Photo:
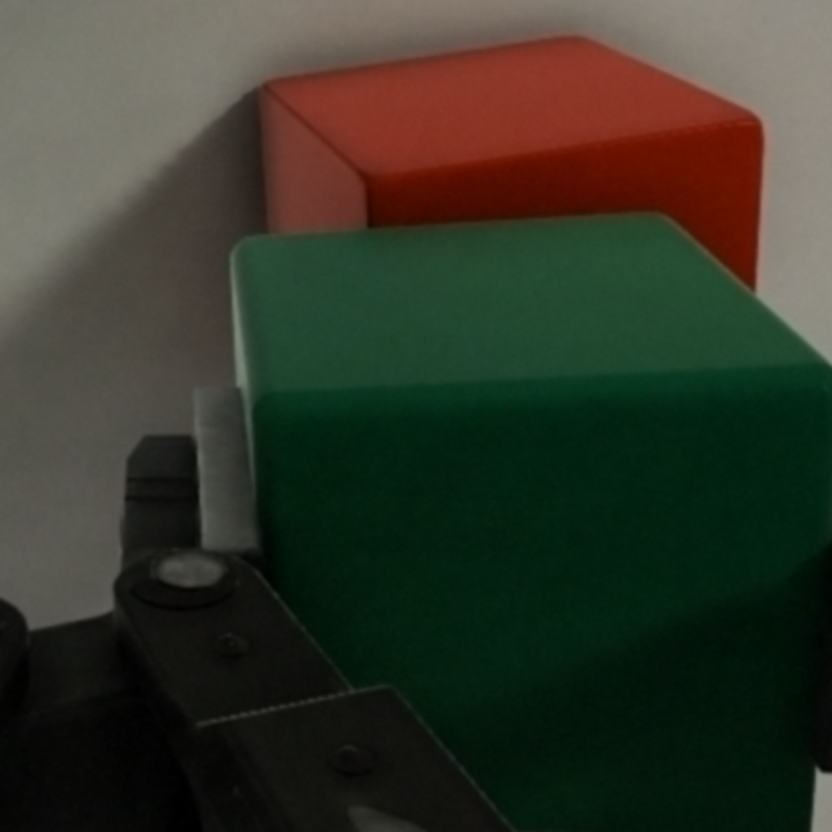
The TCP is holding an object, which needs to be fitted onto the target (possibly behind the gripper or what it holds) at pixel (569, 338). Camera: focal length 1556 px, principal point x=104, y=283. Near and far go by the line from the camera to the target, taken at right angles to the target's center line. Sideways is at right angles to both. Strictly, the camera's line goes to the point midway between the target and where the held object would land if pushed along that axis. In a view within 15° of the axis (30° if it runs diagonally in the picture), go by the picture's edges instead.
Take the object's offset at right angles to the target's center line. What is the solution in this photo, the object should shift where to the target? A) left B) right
B
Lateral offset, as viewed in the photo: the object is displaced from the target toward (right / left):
Left
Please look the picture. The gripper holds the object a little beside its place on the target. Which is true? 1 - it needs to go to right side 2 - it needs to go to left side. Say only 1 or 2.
1
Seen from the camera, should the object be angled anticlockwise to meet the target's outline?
Yes
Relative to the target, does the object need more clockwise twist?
No.
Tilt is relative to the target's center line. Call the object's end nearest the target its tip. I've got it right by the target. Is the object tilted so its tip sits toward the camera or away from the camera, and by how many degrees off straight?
Tip away from the camera, 10°
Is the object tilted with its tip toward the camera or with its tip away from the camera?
It's tilted 10° with its tip away from the camera.
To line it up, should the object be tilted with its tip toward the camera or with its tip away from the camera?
Tilt it 10° with its tip toward the camera.
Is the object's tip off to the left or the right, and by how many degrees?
The right, 6°
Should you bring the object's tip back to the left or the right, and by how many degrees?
The left, 6°
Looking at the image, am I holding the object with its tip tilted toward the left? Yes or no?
No
